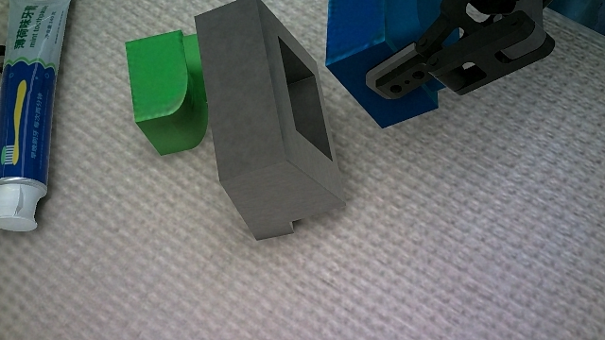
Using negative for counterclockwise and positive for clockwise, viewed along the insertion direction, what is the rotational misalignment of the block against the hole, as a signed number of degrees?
+20°

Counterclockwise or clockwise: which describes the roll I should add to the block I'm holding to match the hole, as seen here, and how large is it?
Counterclockwise, 20°.

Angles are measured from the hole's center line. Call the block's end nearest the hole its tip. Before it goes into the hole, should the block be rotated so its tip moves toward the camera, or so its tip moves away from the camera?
It should be rotated so its tip moves toward the camera.

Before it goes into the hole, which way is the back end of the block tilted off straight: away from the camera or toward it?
The back end is tilted 12° toward the camera.

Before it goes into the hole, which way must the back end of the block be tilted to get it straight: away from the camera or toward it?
The back end must be tilted 12° away from the camera.

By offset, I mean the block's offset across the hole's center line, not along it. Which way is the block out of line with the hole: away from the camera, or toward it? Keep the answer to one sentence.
It is out of line toward the camera.

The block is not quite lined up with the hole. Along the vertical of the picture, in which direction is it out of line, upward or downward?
Upward

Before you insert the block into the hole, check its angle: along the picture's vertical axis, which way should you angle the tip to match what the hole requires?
Up

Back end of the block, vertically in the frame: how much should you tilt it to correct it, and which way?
3°, down

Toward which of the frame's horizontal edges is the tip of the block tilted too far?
Toward the bottom edge
